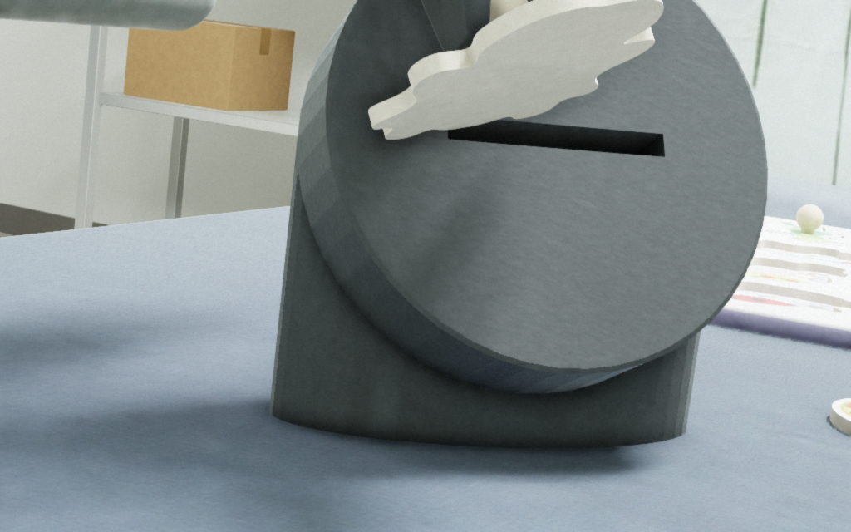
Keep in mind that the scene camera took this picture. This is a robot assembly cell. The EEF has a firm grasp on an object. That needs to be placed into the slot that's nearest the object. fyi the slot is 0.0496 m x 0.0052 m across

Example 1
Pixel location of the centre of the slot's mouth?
(558, 136)
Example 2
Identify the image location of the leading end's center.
(460, 120)
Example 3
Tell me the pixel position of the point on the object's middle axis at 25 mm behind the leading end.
(508, 79)
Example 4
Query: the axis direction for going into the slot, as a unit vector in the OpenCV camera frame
[-0.33, 0.25, 0.91]
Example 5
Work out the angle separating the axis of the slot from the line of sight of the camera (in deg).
31
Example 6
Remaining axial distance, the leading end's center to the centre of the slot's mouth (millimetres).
7.0 mm
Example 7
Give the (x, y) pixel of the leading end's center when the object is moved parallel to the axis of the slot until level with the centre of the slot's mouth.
(448, 132)
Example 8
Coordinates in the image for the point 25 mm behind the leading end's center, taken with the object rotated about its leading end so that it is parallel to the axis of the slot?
(508, 75)
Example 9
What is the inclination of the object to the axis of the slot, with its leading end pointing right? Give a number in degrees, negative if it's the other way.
0
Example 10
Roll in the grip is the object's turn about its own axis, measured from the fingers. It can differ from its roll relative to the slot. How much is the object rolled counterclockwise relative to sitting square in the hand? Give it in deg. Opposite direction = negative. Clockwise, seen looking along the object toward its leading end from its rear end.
13
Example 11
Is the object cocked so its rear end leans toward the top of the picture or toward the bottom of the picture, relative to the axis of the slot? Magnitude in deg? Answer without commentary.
2° down
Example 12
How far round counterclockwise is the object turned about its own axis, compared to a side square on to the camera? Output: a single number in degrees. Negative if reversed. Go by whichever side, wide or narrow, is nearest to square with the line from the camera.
-28
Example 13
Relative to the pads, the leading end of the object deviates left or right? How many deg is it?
3° left
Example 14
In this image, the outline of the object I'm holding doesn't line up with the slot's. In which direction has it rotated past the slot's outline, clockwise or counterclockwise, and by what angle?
Counterclockwise, 14°.
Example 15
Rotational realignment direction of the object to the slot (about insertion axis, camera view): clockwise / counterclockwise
clockwise
